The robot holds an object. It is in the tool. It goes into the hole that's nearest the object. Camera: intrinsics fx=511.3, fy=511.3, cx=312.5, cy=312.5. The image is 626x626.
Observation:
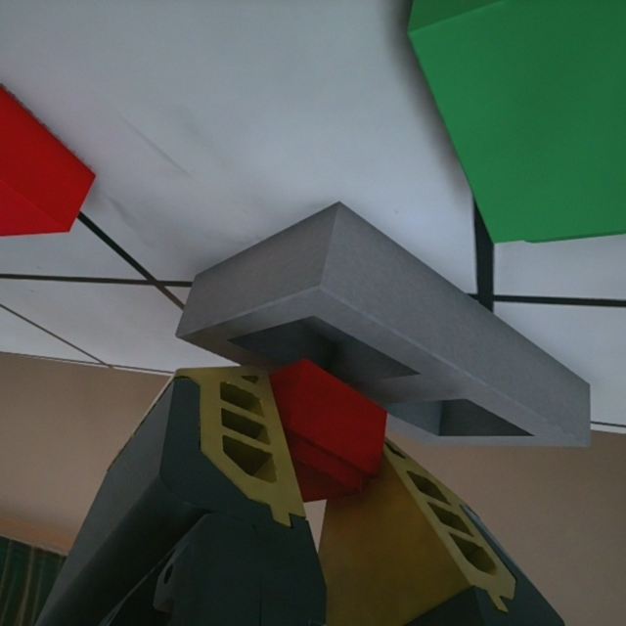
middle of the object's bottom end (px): (310, 399)
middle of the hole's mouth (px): (321, 356)
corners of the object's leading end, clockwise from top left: (236, 388), (305, 357), (388, 411), (314, 432)
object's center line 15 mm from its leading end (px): (299, 448)
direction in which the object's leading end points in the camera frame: [0.19, -0.78, 0.59]
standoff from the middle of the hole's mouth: 0.71 cm
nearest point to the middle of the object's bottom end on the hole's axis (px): (315, 382)
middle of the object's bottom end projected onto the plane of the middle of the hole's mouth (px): (315, 376)
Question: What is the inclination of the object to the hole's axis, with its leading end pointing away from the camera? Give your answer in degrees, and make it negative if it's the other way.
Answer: 13
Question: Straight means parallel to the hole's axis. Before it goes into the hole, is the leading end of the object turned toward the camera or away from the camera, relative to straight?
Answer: away
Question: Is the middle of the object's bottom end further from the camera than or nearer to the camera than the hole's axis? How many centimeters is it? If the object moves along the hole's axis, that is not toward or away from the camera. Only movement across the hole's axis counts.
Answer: 1.85 cm further
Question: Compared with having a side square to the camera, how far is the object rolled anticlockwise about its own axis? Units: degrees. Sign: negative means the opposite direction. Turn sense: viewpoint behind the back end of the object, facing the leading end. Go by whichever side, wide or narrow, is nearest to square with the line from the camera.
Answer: -36
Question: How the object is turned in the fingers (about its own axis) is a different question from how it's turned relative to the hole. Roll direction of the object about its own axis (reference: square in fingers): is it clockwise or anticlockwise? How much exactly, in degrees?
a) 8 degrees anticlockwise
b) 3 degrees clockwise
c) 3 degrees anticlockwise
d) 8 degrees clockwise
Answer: d
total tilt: 13 degrees
